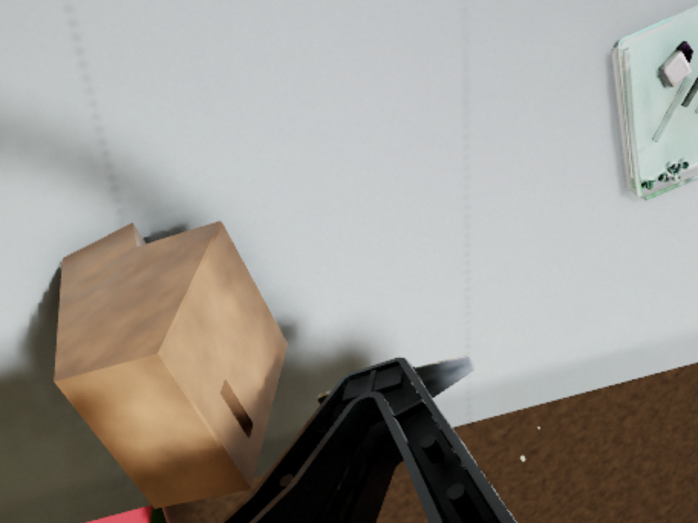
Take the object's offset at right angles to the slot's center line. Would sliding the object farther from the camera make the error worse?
Yes

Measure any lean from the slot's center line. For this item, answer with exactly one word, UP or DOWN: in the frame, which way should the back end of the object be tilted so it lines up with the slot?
DOWN

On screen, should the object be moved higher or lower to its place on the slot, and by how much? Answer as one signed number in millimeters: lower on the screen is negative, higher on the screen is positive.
+5.0 mm

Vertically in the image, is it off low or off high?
Low

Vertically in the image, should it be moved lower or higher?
Higher
